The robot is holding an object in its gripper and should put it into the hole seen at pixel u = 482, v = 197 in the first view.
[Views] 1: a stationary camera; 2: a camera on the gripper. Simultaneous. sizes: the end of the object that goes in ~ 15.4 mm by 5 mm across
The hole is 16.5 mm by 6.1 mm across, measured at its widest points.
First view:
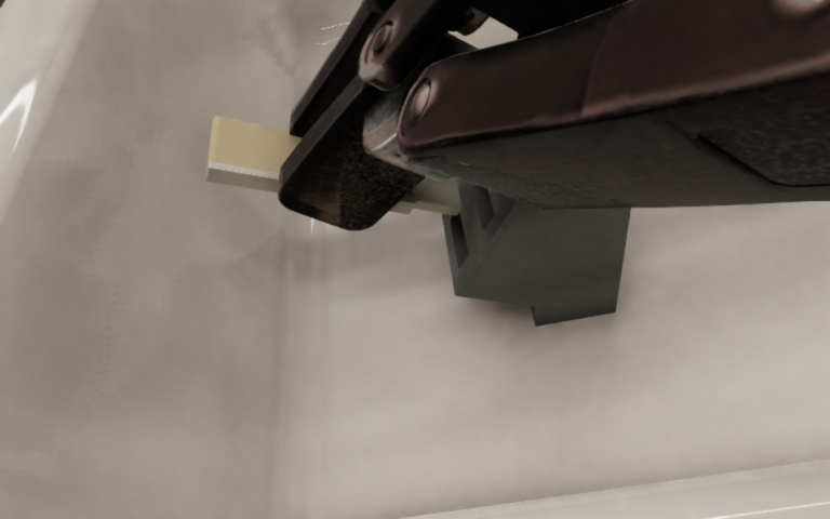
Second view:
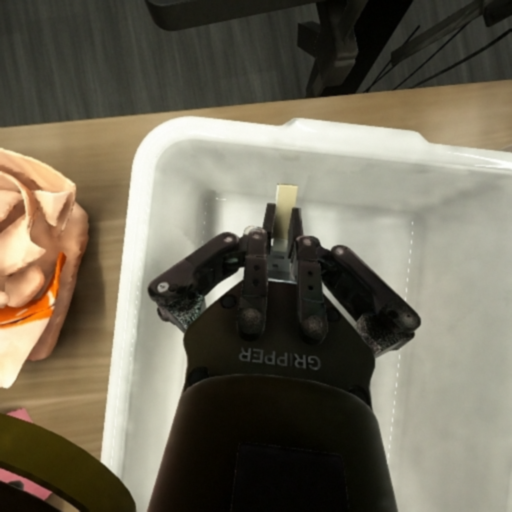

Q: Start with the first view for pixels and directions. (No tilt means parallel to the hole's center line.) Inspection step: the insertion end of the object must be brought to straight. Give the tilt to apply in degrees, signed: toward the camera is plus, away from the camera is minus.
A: 2°
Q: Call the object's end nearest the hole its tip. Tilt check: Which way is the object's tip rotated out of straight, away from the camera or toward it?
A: The tip is rotated 2° away from the camera.
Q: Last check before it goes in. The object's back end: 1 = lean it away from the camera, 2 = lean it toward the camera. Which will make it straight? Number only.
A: 1
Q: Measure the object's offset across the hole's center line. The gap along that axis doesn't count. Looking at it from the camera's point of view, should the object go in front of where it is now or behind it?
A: front
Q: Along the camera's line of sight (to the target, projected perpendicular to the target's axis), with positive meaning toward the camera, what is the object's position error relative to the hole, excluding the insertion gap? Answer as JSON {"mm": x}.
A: {"mm": -5.2}
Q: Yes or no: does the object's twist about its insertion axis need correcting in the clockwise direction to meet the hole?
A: No
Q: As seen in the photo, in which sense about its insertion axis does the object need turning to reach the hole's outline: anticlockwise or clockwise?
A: anticlockwise
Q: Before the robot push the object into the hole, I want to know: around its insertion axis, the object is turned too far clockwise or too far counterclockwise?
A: Too far clockwise
